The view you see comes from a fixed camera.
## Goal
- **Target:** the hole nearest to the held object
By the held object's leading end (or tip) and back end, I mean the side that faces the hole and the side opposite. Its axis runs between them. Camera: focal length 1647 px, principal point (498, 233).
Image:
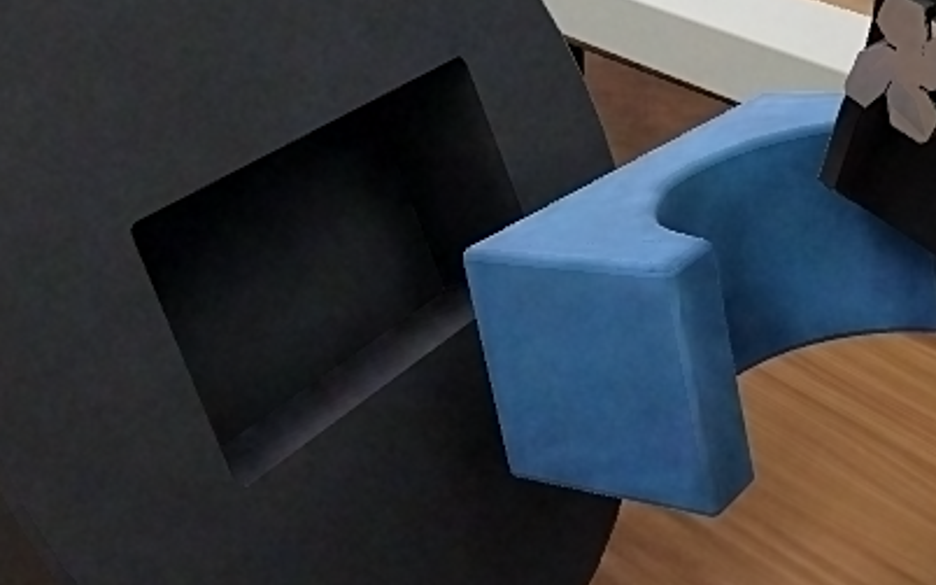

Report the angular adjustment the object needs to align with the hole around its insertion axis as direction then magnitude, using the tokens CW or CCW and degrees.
CCW 1.6

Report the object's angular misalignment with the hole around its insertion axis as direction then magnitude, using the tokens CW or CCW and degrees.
CW 1.6

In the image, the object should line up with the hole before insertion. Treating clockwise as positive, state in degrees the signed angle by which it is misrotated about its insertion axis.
+1.6°

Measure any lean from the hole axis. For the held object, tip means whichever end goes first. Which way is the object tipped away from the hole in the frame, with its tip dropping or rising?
rising

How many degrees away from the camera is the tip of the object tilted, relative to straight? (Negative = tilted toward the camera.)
7.7°

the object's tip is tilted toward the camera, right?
no

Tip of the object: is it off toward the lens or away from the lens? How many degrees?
Away from the lens, 7.7°

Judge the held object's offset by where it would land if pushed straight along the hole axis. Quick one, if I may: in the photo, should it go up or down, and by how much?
Up, 10.8 mm

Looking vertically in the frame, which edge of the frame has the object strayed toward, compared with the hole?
The bottom edge

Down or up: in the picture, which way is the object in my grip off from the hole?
down

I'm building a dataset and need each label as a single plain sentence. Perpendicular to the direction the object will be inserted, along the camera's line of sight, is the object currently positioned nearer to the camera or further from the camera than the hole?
It is positioned further from the camera.

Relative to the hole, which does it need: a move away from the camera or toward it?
toward
